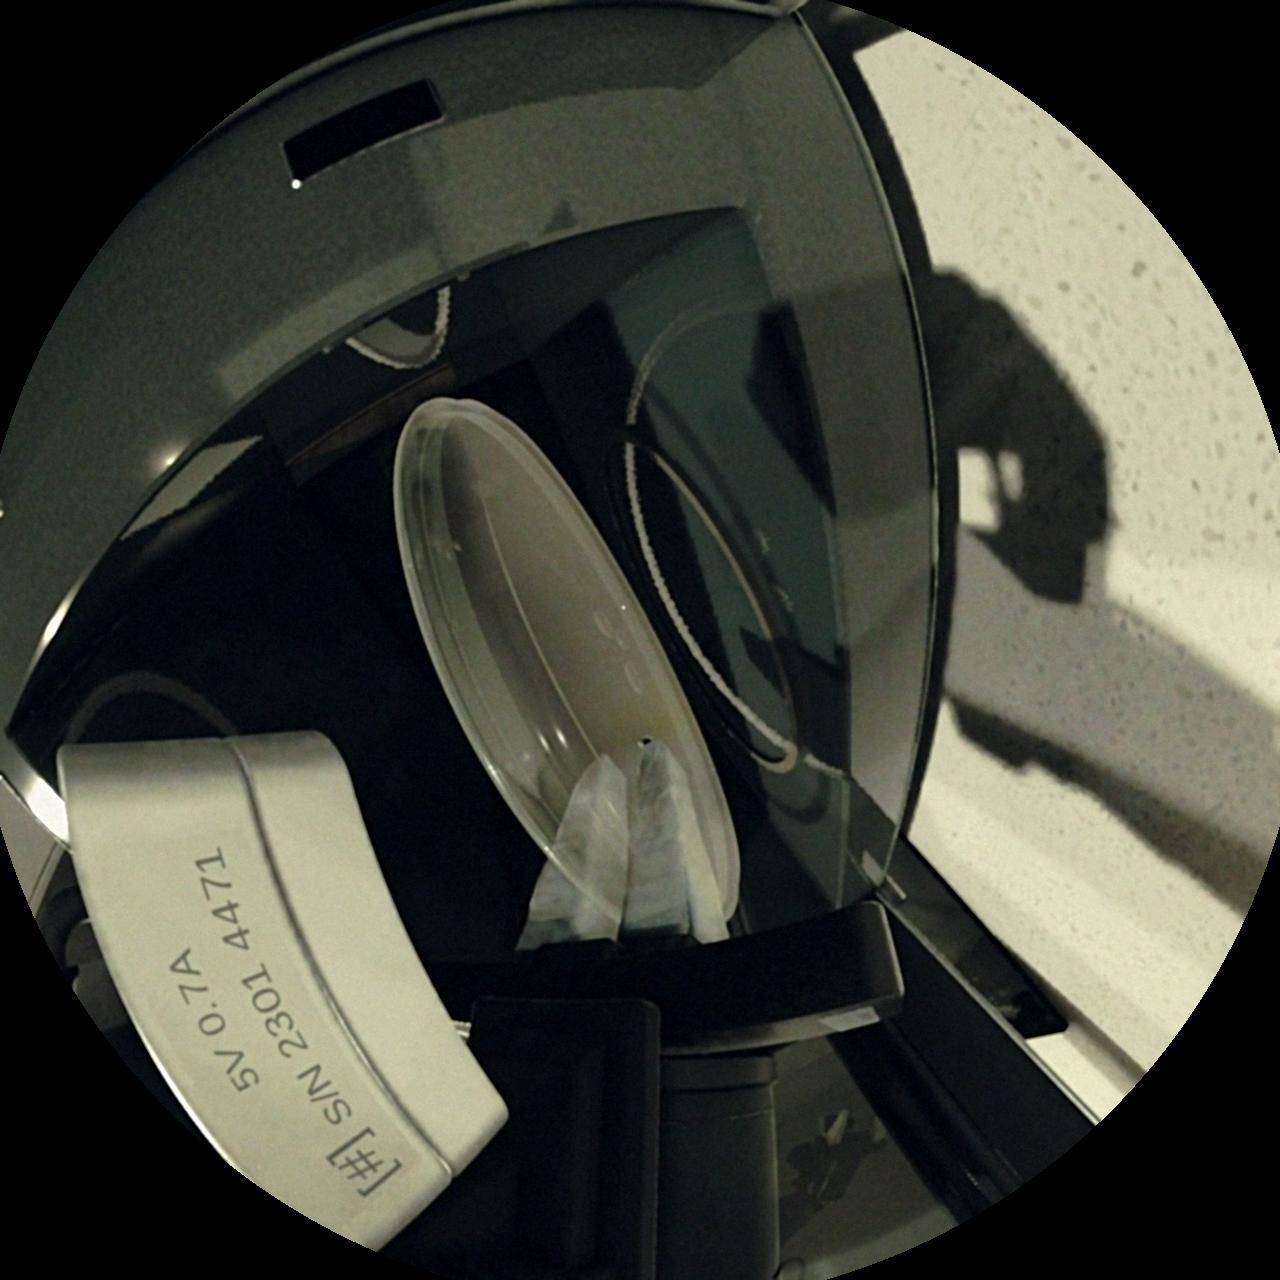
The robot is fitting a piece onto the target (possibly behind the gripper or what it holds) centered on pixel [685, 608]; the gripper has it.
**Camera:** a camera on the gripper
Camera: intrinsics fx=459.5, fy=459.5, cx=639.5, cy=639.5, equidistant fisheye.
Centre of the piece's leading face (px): (630, 641)
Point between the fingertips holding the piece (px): (643, 755)
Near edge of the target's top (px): (743, 575)
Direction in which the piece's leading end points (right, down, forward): [0.88, -0.45, -0.13]
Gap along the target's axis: 31.7 mm
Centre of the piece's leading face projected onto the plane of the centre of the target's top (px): (686, 611)
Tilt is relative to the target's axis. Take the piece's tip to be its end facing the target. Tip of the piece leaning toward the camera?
Yes
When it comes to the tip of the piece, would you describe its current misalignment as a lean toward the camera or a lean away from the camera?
Toward
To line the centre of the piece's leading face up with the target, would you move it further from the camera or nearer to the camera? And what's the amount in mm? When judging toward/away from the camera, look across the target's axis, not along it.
Unclear from this view: somewhere between 4.0 mm nearer and 6.0 mm further. I'd look again from closer, or from another side.
